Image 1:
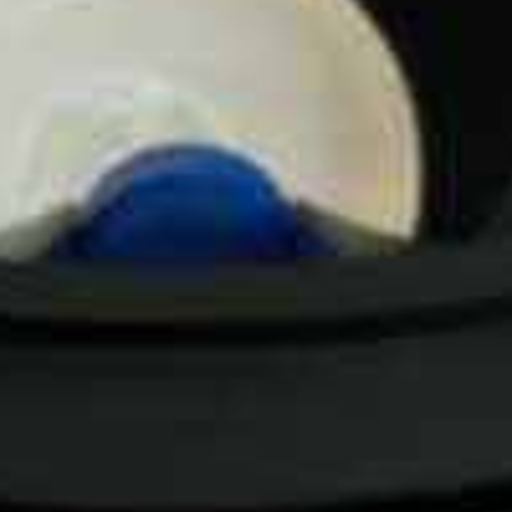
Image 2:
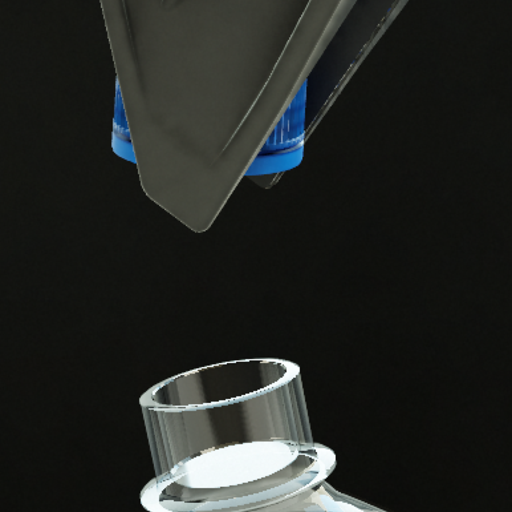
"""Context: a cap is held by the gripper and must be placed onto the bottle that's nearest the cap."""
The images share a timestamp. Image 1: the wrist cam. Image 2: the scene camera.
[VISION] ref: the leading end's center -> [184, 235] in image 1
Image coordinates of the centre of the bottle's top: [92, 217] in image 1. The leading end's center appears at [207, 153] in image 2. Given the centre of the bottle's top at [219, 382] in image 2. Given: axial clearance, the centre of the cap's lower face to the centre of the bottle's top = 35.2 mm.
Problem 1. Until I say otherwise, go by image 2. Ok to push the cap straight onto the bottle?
No. Swing the cap's tail end 14° to the left and 5° further from the camera, pivoting on its leading end. Shift the cap 6 mm to the left and 16 mm nearer to the camera. Then guide it straight on.
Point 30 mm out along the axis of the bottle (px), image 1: [74, 237]
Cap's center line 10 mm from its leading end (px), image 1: [185, 260]
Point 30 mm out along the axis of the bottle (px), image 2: [183, 205]
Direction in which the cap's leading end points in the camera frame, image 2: [-0.09, 0.96, 0.25]
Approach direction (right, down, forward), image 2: [0.16, 0.96, 0.21]
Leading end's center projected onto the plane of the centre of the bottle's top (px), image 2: [246, 351]
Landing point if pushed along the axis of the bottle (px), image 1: [185, 213]

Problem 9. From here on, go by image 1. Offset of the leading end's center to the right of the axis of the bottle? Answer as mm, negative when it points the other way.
+17

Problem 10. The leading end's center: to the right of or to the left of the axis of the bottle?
Right
